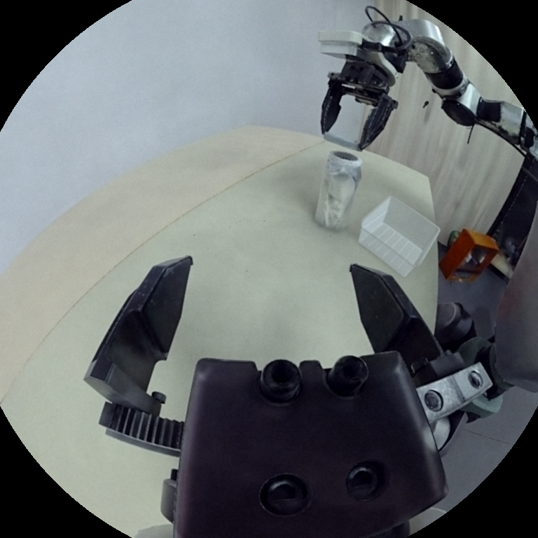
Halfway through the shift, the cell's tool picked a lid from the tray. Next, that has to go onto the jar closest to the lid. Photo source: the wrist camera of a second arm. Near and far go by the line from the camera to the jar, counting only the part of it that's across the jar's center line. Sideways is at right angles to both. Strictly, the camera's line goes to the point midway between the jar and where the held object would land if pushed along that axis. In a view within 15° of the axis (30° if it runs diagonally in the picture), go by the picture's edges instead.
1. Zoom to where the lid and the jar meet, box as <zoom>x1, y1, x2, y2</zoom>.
<zoom>290, 110, 390, 210</zoom>
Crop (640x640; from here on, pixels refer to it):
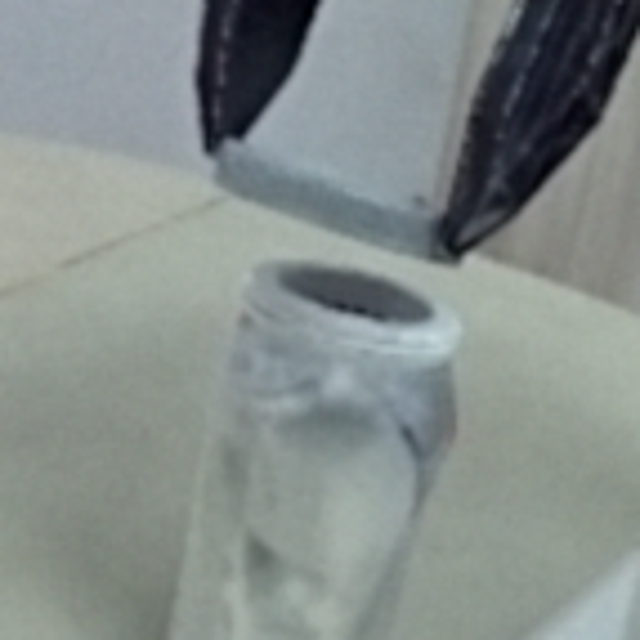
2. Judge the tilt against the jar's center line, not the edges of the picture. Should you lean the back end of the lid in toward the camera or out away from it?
toward
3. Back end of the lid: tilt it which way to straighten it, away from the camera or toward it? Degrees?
Toward the camera, 8°
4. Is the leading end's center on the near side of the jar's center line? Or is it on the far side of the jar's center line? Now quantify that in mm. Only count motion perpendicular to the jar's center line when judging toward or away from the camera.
Hard to tell from this view: probably between 20.0 mm to the near side and 5.0 mm to the near side. A closer look or another angle would help.
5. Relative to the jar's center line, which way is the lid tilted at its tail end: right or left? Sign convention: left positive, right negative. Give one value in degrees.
-6
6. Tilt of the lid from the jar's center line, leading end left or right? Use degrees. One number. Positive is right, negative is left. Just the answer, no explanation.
-6
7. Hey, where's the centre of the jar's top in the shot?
(355, 292)
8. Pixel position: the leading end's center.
(337, 222)
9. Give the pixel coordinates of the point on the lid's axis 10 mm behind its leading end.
(351, 175)
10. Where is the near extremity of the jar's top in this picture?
(350, 321)
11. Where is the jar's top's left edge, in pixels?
(249, 267)
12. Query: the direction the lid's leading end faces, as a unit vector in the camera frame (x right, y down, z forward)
[-0.16, 0.71, 0.68]
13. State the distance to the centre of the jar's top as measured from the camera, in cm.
28.8 cm
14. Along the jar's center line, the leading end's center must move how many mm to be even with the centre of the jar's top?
16.2 mm
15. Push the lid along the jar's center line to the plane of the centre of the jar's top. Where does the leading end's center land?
(323, 296)
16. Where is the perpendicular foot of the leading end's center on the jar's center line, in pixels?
(369, 219)
